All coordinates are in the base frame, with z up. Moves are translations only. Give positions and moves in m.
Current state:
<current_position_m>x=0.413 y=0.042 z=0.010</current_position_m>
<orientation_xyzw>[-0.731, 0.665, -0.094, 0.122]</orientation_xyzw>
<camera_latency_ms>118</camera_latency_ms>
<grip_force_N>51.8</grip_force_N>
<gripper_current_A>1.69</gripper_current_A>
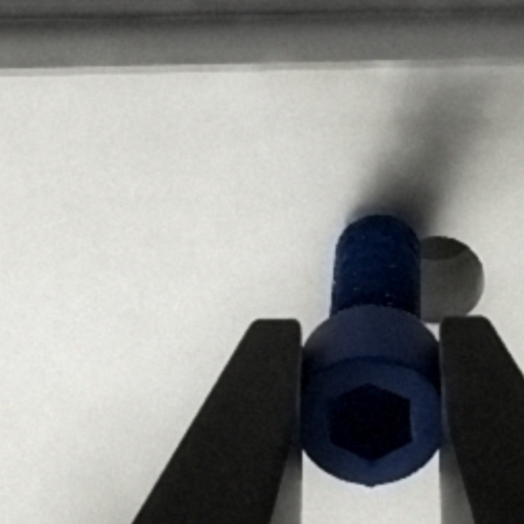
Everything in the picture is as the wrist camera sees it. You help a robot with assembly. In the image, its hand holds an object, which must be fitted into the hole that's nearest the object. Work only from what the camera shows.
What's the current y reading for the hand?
0.042 m
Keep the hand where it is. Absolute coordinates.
x=0.413 y=0.042 z=0.010
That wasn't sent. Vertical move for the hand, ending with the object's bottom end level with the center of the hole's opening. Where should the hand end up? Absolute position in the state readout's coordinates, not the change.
x=0.413 y=0.042 z=0.009
